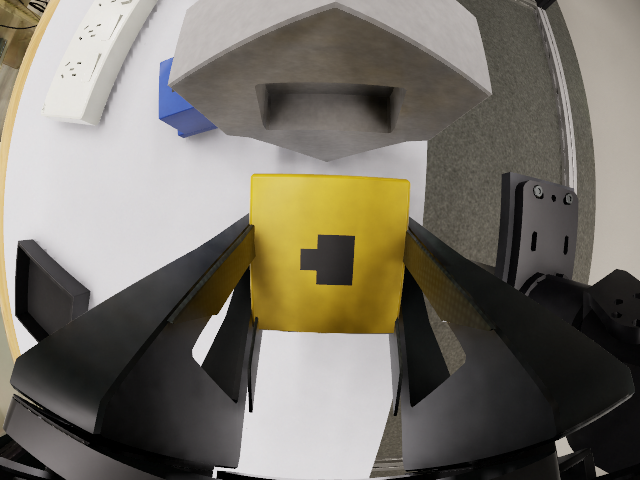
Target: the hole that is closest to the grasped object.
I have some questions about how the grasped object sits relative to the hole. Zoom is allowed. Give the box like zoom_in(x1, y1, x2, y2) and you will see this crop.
zoom_in(140, 0, 490, 350)
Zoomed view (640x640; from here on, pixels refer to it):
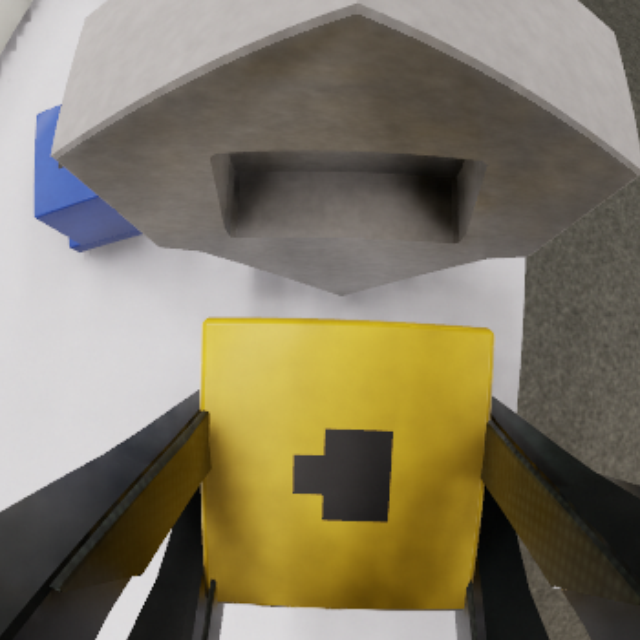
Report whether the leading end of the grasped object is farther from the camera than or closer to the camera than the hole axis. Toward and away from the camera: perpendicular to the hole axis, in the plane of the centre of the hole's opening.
Closer
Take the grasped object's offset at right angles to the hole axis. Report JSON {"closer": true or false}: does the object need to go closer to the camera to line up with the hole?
{"closer": false}
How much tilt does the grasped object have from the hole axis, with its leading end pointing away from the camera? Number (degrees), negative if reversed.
-5.2
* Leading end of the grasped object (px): [346, 327]
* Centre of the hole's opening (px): [346, 203]
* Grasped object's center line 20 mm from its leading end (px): [342, 433]
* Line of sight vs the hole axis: 67.8 degrees
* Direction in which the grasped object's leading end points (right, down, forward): [0.03, -0.99, -0.16]
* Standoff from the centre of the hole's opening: 26 mm
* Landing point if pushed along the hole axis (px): [349, 198]
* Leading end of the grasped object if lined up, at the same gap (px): [344, 328]
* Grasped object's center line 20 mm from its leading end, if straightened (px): [344, 434]
